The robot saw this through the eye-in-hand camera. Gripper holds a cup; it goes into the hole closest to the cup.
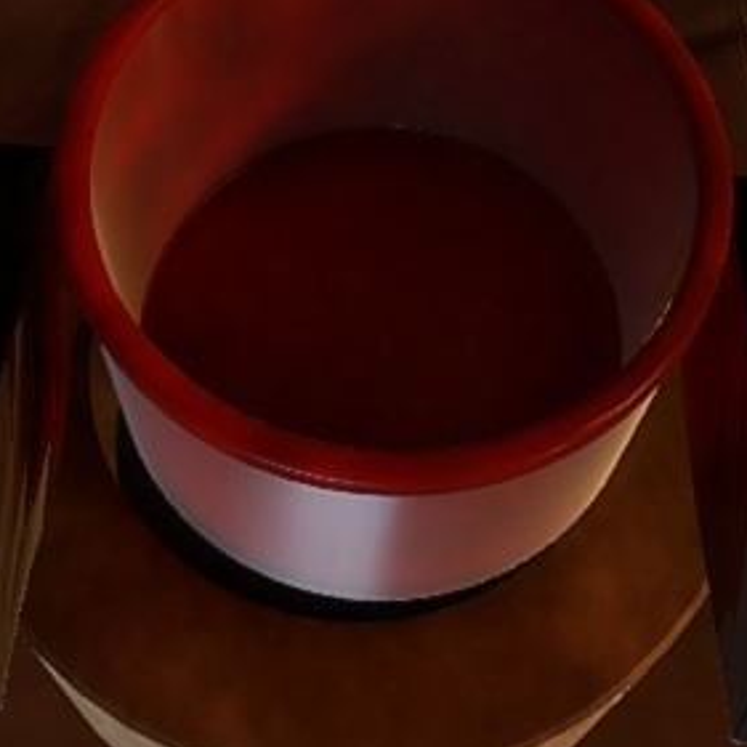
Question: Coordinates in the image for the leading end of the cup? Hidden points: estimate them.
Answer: (382, 344)

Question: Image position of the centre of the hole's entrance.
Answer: (359, 354)

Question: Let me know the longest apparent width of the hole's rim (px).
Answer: 531

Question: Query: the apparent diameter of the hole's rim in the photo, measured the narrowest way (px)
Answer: 492

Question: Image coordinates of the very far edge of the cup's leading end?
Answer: (401, 124)

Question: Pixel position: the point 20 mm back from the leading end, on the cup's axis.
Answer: (390, 249)

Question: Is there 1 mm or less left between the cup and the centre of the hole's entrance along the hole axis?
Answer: Yes

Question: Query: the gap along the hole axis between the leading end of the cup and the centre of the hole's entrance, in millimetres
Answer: 1

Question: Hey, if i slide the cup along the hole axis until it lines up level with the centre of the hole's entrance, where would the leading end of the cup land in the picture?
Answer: (381, 347)

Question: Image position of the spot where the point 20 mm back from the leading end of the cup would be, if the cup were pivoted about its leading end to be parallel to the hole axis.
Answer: (391, 253)

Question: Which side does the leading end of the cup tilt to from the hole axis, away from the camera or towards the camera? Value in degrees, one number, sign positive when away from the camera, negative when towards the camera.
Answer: -1

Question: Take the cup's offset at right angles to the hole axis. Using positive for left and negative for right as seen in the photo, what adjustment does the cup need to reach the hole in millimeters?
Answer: +2 mm

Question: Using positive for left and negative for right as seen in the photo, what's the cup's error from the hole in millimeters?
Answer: -2 mm

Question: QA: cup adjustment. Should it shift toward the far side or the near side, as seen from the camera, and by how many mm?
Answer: Near side, 1 mm

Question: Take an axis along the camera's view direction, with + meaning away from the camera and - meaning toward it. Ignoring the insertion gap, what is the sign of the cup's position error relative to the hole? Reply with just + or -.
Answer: +
